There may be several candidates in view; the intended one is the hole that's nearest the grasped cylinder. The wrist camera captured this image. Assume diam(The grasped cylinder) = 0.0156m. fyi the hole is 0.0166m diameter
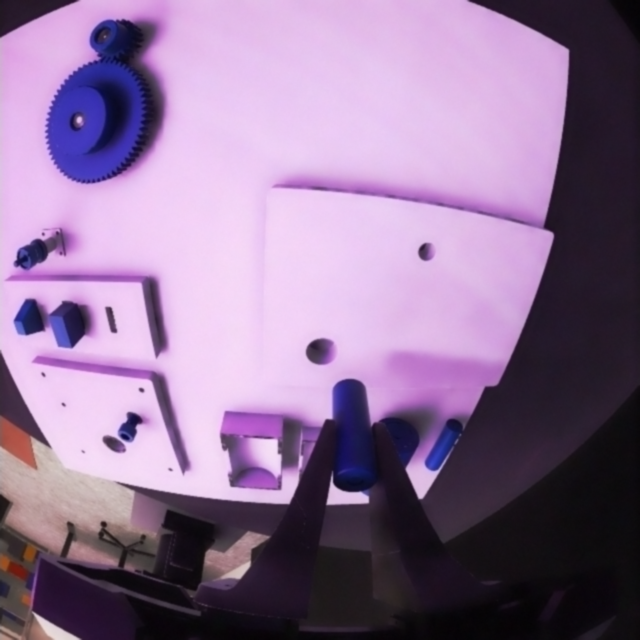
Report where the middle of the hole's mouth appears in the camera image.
(322, 352)
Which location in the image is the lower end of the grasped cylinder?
(349, 391)
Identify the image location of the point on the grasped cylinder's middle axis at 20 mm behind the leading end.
(351, 422)
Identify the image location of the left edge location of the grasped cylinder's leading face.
(332, 393)
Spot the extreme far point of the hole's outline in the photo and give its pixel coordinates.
(324, 364)
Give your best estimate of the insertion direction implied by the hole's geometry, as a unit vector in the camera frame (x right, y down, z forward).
[-0.05, -0.50, 0.87]
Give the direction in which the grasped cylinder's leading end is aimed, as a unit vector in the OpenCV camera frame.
[0.02, -0.47, 0.88]
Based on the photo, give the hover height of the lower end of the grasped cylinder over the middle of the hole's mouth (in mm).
29.2
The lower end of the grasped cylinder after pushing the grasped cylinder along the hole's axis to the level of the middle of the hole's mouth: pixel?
(342, 354)
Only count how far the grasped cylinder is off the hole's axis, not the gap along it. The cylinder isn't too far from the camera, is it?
Yes, it is.
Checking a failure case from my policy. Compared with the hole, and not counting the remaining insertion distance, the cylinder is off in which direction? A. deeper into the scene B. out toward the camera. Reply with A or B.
A
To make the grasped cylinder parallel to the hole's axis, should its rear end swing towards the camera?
no
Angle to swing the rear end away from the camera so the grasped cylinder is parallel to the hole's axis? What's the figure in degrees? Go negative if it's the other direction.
2
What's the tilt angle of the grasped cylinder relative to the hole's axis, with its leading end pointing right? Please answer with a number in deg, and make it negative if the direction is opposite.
4
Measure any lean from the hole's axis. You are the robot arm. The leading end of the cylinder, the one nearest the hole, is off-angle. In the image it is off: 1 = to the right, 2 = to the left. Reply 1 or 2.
1
